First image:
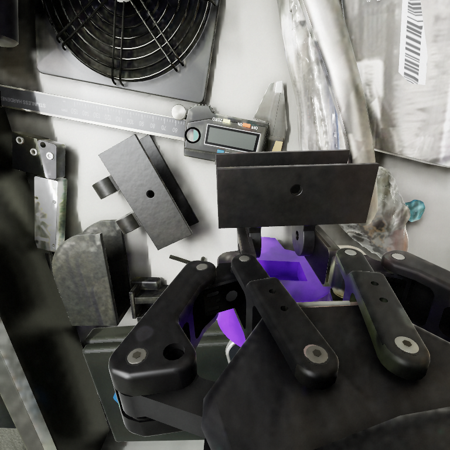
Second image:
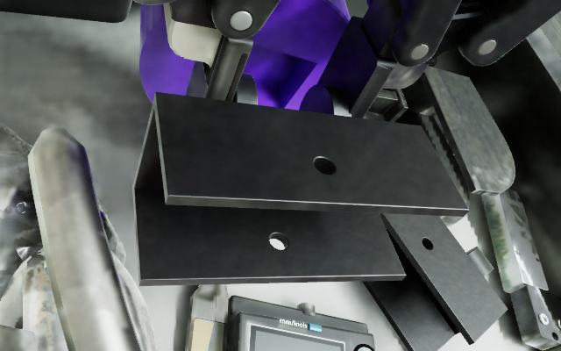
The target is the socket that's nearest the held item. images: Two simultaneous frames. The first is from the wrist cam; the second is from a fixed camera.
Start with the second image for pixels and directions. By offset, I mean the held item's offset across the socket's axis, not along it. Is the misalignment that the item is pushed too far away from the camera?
No
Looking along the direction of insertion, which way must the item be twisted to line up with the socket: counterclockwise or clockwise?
clockwise
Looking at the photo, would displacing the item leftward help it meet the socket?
Yes
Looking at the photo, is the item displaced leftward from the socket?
No
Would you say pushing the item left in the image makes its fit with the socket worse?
No
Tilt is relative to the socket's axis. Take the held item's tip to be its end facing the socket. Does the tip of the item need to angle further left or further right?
Further right
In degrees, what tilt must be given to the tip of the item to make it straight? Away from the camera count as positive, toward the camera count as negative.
-6°
